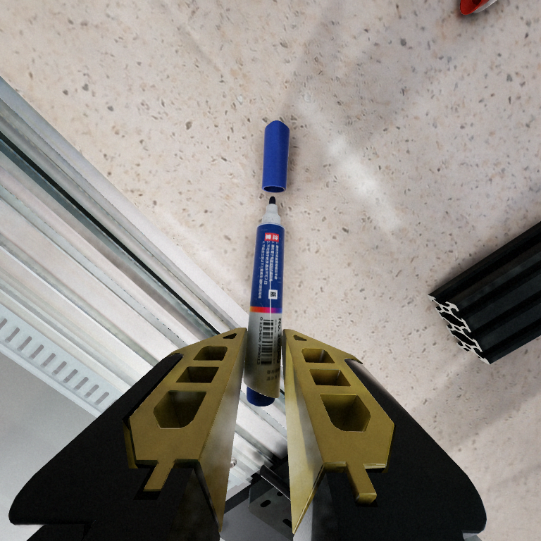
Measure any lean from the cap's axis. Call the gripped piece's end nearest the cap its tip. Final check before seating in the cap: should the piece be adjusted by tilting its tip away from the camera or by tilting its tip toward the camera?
It should be adjusted by tilting its tip 22.9° toward the camera.
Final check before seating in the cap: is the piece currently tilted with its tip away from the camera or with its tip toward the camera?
It is tilted with its tip 22.9° away from the camera.
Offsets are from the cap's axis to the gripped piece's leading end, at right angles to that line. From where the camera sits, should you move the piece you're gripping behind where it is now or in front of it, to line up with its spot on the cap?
In front
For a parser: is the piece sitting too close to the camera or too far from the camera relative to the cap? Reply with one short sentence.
It is too far from the camera.
